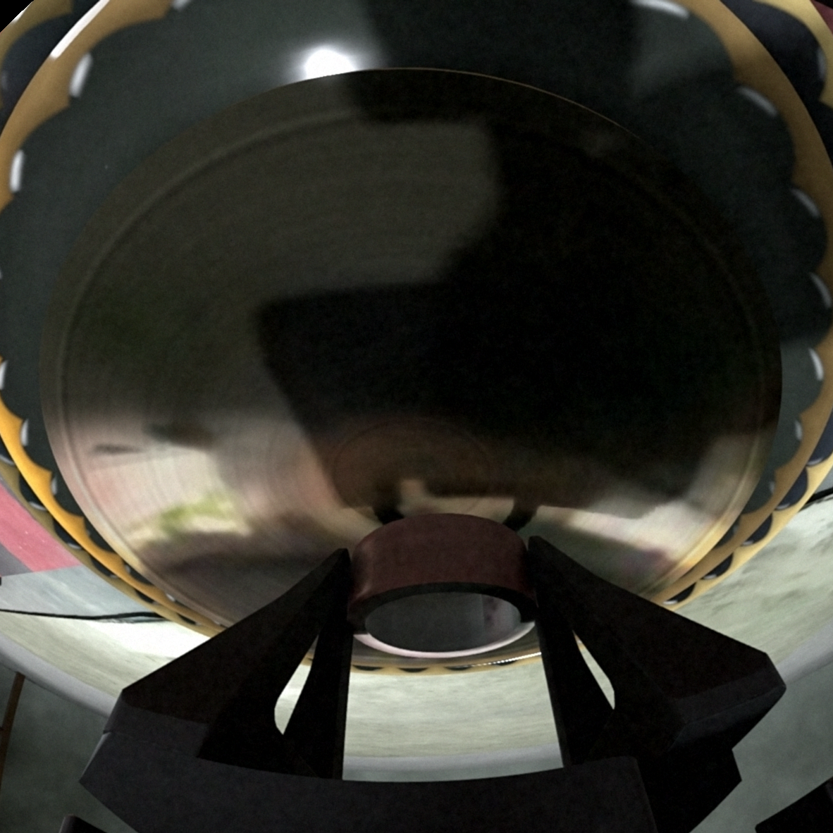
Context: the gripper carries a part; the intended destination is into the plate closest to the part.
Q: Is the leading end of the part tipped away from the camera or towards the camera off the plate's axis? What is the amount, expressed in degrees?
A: Away, 0.7 degrees
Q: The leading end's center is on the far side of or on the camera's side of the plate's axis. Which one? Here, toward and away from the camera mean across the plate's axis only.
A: Far side
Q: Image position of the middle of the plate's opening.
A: [407, 551]
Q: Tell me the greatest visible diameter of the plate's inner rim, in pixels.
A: 695 px
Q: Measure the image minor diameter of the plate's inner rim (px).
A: 531 px
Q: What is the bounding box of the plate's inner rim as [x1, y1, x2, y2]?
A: [66, 122, 760, 660]
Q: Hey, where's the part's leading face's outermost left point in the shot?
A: [352, 567]
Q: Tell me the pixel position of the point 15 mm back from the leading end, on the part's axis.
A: [442, 613]
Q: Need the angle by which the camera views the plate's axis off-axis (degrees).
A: 57.4 degrees
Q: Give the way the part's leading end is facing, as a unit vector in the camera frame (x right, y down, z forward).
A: [-0.04, -0.68, 0.73]
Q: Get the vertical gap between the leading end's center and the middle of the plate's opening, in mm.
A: 0.5 mm
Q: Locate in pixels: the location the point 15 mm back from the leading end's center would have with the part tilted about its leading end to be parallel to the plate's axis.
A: [442, 613]
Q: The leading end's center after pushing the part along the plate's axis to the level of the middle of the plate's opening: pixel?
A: [440, 565]
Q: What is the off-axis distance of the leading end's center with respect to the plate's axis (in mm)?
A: 12.4 mm
